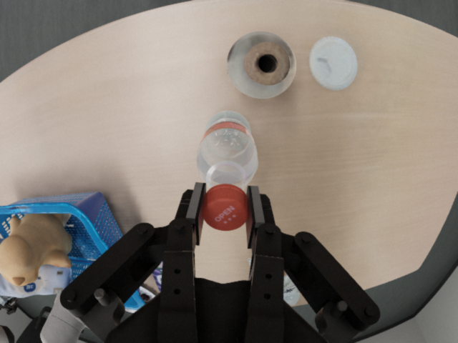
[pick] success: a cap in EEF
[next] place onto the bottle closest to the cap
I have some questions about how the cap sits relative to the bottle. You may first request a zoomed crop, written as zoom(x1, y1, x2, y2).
zoom(170, 110, 270, 210)
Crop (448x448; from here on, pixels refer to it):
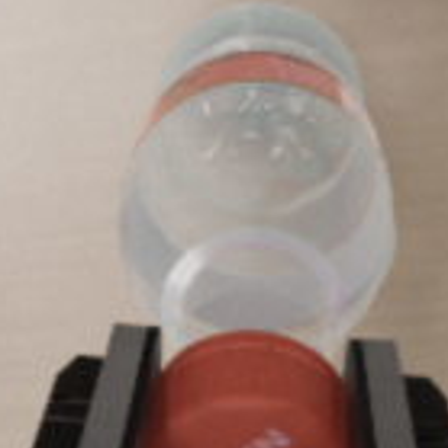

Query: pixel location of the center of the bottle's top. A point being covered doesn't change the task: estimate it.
(253, 315)

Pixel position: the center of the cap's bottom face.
(250, 408)

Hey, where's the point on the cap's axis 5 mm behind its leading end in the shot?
(249, 430)

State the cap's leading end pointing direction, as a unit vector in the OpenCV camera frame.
[0.02, -0.53, 0.85]

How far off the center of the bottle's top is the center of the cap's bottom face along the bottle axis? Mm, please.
25.4 mm

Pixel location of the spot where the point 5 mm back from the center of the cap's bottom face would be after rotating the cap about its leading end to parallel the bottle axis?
(249, 427)

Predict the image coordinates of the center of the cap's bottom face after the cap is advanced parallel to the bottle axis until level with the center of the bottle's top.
(252, 324)

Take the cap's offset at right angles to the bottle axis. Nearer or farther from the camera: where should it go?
nearer

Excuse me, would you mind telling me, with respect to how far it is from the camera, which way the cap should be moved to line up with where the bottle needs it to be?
Nearer the camera

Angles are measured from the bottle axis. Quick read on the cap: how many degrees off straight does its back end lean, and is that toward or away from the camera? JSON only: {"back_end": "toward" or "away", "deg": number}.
{"back_end": "away", "deg": 6}

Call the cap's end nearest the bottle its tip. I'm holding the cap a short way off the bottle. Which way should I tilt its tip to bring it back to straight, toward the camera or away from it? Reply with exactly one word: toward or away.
away

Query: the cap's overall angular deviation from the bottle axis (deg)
6 deg
